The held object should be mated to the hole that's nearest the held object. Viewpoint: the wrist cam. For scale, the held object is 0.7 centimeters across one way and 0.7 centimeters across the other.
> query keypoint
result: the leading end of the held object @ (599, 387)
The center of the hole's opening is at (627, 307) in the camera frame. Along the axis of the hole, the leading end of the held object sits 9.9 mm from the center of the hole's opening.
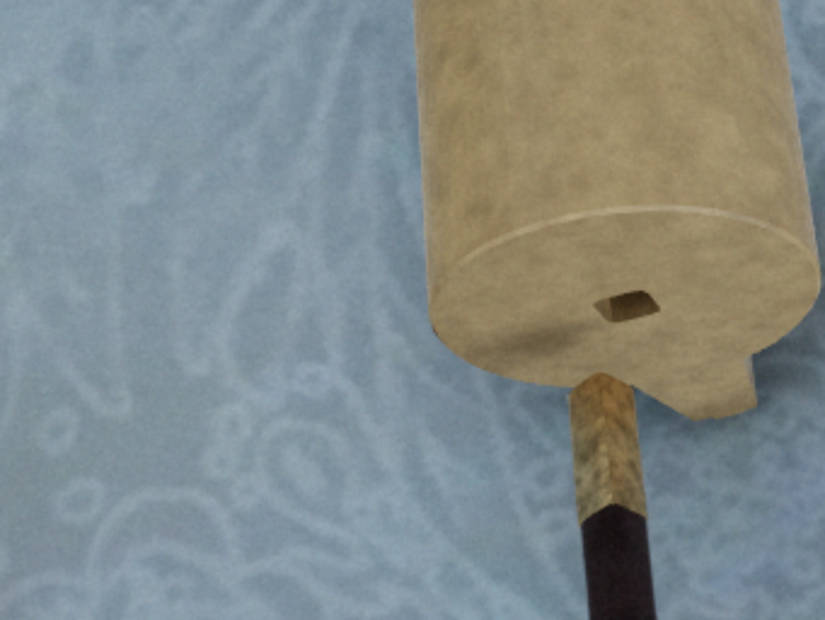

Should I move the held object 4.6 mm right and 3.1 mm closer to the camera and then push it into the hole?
Not yet. Tilt the held object's rear end 15° farther from the camera, pivoting on its leading end. Twist it 24° clockwise, as seen from its rear end. Then make that move, and guide it straight in.
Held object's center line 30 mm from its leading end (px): (618, 577)
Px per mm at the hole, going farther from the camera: 3.3
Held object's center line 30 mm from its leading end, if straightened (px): (619, 604)
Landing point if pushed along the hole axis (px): (593, 320)
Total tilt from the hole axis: 15°
